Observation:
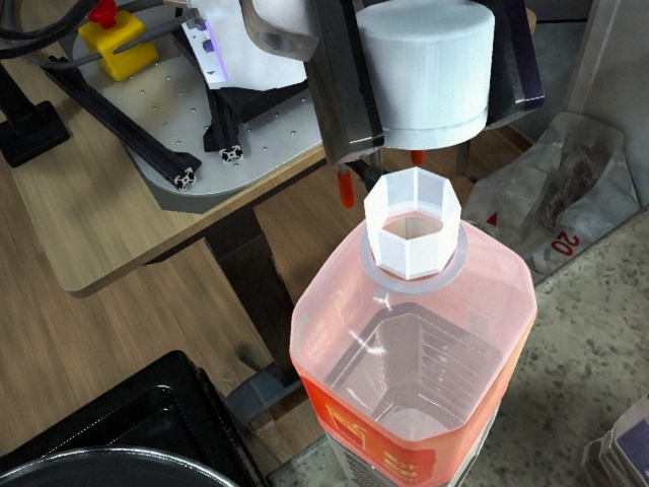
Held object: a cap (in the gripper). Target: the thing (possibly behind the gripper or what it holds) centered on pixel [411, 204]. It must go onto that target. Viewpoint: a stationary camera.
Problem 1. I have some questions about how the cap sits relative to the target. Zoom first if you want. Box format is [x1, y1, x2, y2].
[260, 0, 580, 320]
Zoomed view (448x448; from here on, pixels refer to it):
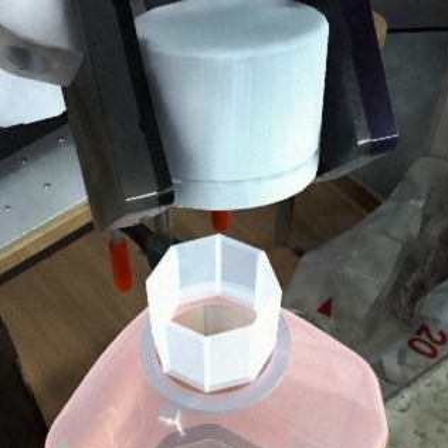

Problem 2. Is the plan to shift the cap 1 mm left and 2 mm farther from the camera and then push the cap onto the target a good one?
No. That move goes the wrong way. Swing the cap's tail end 21° closer to the camera, pivoting on its lower end. Move the cap 1 mm left and 2 mm closer to the camera. Then slide it straight on.

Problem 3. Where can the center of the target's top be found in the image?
[212, 286]

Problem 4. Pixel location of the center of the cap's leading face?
[219, 166]

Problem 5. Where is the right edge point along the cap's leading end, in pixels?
[318, 165]

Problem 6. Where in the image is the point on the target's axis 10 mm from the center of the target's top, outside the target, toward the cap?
[212, 254]

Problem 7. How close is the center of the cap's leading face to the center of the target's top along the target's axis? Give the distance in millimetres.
31 mm

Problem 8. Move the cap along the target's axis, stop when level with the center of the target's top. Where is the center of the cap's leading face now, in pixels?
[218, 279]

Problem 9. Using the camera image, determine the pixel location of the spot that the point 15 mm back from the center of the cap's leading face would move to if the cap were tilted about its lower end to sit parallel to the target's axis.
[219, 94]
